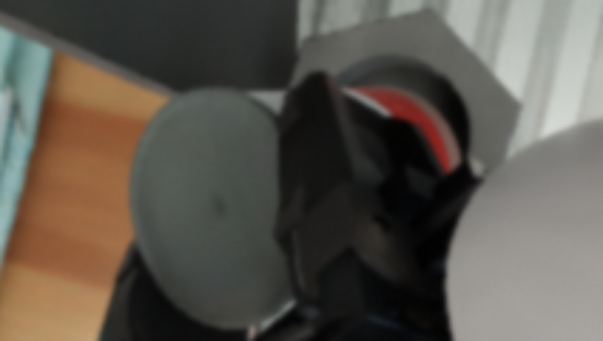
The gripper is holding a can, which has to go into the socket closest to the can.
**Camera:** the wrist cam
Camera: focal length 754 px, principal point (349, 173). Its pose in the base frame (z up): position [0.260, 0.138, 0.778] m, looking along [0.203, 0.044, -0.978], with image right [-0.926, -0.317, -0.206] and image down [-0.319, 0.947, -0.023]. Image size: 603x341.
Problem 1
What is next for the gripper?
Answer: Tilt the can's tail end 21° right and 8° up in the image, pivoting on its leading end. Move the can 1.7 mm left and 9.7 mm up in the image. Then push it straight in.
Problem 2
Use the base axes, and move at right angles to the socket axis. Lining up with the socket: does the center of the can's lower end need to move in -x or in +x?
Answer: +x
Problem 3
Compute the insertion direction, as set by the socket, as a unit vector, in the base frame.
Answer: [0.00, 0.00, -1.00]
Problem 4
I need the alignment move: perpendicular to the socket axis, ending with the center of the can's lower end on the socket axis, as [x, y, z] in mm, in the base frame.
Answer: [4.8, -8.7, 0.0]
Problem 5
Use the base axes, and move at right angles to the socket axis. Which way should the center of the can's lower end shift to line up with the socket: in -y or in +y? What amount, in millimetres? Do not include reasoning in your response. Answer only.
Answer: 8.7 mm -y
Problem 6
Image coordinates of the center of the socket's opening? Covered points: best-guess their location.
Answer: (388, 135)
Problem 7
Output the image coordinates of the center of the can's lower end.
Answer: (386, 171)
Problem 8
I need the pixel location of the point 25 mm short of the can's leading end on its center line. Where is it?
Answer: (329, 183)
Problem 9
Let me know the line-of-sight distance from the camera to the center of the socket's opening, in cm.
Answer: 19.9 cm
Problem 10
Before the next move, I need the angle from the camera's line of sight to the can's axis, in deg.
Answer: 30
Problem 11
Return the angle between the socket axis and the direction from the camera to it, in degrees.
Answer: 10
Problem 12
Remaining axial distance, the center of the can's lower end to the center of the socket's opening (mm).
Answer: Unclear when looking along the axis: about 8 to 29 mm. A look from the side would help.
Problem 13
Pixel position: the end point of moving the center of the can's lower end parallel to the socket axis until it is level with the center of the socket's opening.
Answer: (394, 172)
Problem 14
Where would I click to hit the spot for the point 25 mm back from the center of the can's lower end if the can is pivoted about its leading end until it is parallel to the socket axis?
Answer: (367, 167)
